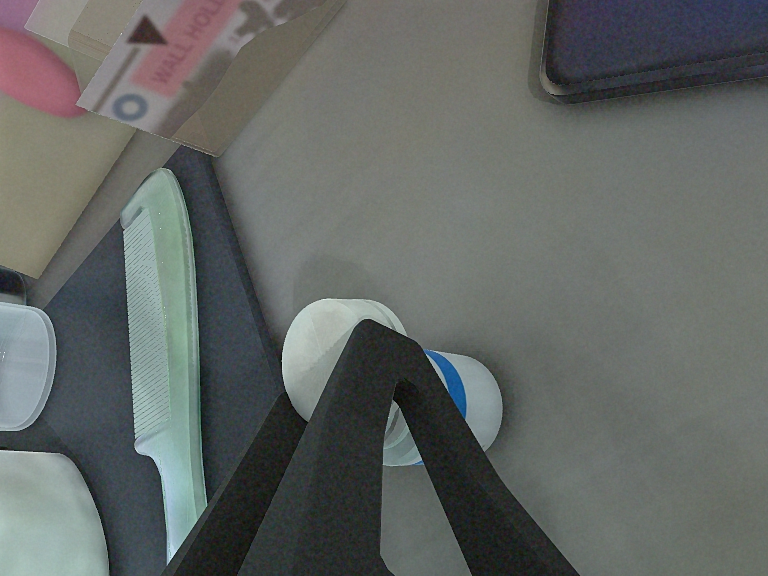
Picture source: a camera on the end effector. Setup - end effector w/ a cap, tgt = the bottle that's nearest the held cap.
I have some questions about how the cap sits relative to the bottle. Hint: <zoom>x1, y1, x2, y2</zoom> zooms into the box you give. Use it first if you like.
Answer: <zoom>230, 220, 480, 470</zoom>
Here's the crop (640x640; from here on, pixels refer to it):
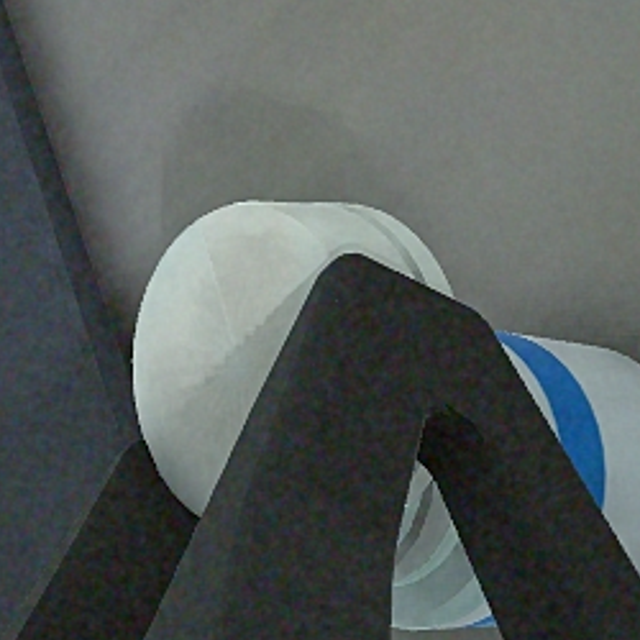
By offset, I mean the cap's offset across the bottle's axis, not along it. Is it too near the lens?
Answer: Yes
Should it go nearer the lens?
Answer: No
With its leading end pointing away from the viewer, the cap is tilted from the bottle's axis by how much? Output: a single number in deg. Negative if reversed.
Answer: 0
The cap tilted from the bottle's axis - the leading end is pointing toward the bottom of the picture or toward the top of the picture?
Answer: up
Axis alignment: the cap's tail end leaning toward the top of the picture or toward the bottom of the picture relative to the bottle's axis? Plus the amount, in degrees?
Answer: down, 6°
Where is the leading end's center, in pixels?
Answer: (339, 364)
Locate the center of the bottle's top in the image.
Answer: (344, 469)
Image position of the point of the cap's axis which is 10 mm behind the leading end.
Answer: (256, 366)
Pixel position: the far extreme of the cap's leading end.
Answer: (227, 357)
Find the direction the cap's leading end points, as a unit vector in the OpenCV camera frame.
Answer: [0.65, 0.06, 0.76]
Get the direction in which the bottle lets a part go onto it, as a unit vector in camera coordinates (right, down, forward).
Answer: [0.65, 0.16, 0.75]
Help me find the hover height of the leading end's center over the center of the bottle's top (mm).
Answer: 9 mm
